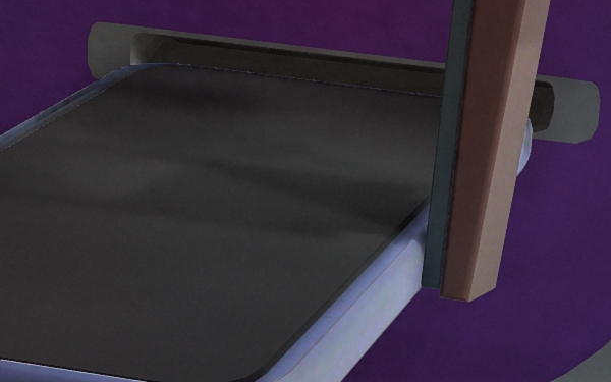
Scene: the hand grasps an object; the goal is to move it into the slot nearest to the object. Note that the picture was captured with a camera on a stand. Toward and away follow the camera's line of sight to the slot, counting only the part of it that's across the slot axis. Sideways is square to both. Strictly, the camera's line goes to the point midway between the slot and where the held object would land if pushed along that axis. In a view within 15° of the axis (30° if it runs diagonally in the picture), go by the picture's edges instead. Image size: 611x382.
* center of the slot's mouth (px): [339, 82]
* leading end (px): [333, 103]
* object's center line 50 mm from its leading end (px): [248, 170]
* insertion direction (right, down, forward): [0.18, -0.35, 0.92]
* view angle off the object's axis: 20°
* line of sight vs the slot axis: 23°
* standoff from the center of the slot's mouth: 5.4 mm
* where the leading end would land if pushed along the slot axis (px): [339, 93]
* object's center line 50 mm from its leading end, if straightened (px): [272, 207]
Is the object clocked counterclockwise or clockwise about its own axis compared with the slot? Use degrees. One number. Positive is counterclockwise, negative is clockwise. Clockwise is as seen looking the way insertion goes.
1
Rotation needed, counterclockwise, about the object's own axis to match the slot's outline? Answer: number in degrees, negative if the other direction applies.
-1
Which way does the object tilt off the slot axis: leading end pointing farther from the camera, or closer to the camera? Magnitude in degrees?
farther, 4°
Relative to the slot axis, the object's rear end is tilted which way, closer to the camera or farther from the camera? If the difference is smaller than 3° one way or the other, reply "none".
closer
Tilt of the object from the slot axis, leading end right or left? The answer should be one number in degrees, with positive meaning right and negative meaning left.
7
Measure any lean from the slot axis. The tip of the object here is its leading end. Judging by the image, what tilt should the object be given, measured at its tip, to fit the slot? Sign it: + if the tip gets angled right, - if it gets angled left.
-7°
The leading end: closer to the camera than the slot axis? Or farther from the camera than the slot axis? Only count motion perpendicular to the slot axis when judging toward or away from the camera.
farther
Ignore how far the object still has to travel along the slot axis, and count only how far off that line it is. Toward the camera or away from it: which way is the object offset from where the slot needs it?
Away
